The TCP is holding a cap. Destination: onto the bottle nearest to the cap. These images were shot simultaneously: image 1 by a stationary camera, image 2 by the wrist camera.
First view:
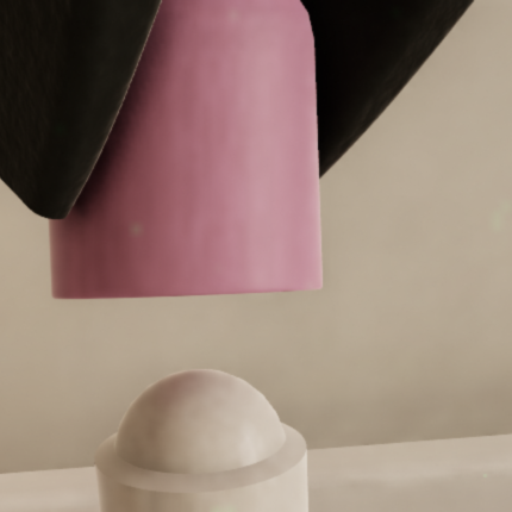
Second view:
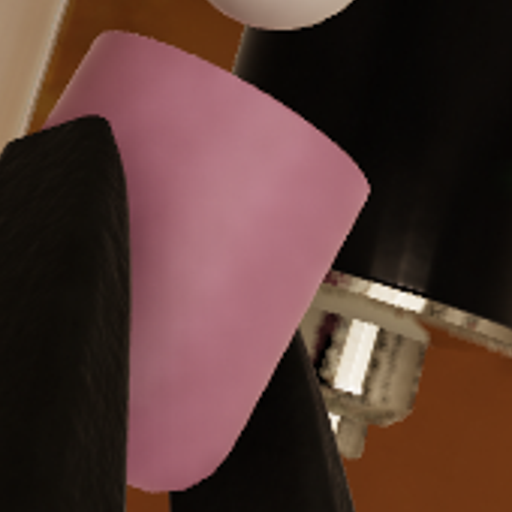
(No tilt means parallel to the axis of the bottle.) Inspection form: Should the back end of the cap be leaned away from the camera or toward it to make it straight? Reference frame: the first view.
The back end should be leaned 14° toward the camera.
